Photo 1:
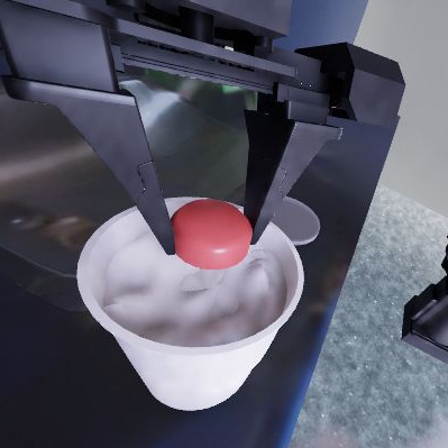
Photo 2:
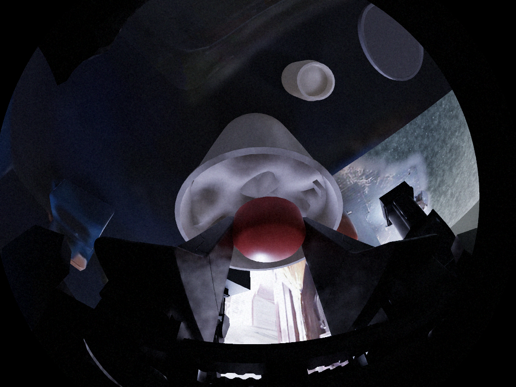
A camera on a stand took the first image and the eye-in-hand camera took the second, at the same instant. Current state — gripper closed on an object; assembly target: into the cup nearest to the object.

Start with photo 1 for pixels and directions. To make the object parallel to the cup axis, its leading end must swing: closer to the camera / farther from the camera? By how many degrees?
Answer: 1° closer
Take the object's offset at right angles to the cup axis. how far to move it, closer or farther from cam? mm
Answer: closer, 9.8 mm
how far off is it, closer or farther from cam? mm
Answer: farther, 9.8 mm
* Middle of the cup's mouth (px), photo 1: [208, 258]
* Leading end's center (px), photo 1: [212, 241]
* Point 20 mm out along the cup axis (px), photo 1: [210, 231]
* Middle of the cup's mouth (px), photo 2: [260, 229]
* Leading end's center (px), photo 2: [267, 223]
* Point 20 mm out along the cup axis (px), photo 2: [261, 254]
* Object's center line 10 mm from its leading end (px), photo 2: [269, 236]
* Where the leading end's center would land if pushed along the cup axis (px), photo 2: [267, 219]
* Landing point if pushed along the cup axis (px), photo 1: [211, 246]
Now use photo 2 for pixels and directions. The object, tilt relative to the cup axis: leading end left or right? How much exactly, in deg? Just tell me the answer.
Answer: 1° right
